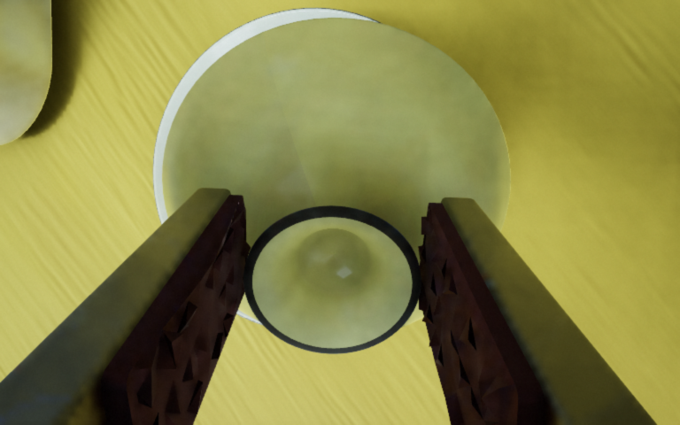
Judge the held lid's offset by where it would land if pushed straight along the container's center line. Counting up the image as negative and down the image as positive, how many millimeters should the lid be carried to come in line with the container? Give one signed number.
-9.8 mm

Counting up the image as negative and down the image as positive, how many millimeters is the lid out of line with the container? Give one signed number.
+9.8 mm

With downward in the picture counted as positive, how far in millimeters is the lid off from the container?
+9.8 mm

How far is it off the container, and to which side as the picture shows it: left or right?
12.5 mm to the right

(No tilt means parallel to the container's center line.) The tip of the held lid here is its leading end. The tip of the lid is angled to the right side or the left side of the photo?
It is angled to the left side.

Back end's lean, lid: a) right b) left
a

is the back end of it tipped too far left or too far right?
right

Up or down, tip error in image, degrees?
Up 27°
